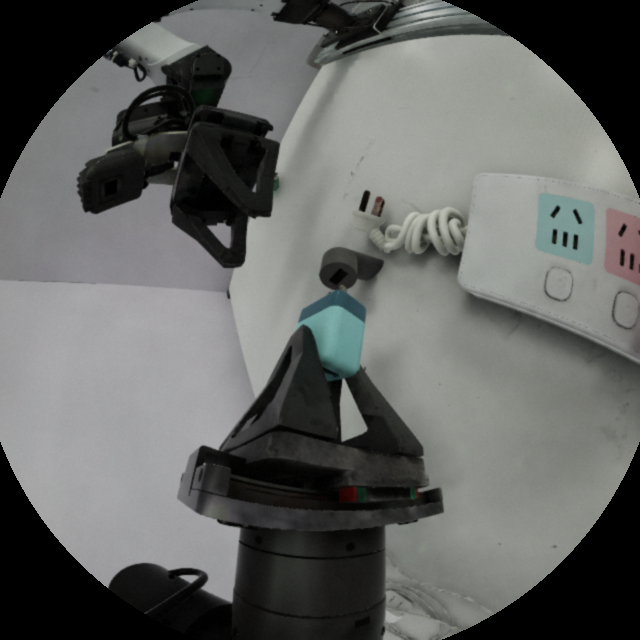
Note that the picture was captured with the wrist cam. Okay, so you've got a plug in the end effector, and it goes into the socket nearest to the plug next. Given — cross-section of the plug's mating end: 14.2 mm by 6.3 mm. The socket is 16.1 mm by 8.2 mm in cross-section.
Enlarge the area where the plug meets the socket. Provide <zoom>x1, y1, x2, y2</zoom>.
<zoom>310, 220, 450, 360</zoom>
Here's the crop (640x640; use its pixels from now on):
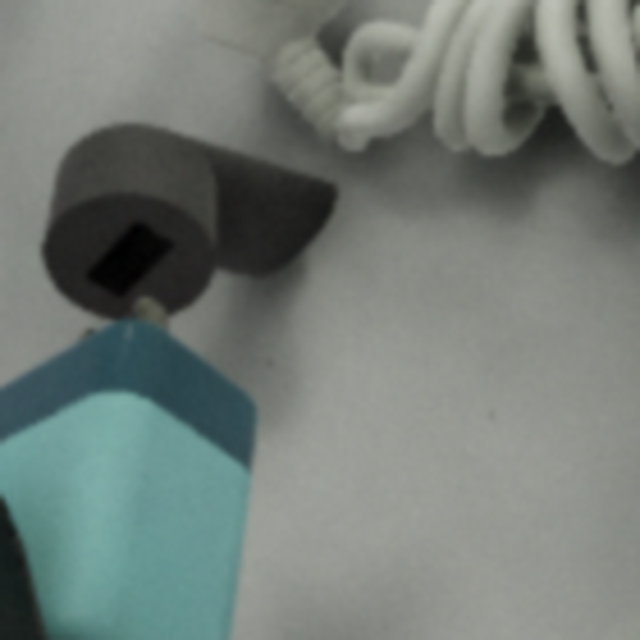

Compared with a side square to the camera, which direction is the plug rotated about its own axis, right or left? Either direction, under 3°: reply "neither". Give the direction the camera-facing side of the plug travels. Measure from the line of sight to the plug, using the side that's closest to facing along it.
Right

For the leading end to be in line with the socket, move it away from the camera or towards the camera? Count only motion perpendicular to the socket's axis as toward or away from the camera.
Away

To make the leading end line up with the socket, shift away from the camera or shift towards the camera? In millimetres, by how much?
9.8 mm away

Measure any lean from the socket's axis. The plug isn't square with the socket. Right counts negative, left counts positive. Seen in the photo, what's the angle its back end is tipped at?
5°

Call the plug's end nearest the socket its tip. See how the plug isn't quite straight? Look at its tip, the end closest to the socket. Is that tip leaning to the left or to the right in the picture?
Right

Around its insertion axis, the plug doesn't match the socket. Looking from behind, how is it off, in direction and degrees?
Clockwise by 9°

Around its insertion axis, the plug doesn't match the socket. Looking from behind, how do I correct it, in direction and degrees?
Counter-clockwise by 9°

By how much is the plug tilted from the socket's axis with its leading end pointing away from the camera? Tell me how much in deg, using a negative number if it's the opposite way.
-6
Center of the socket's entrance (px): (128, 260)
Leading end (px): (124, 320)
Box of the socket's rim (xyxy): [83, 220, 175, 298]
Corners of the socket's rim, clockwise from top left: (136, 220), (175, 244), (121, 298), (83, 277)
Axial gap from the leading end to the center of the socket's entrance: 25.0 mm
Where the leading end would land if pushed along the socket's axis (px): (133, 217)
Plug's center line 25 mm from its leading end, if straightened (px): (111, 448)
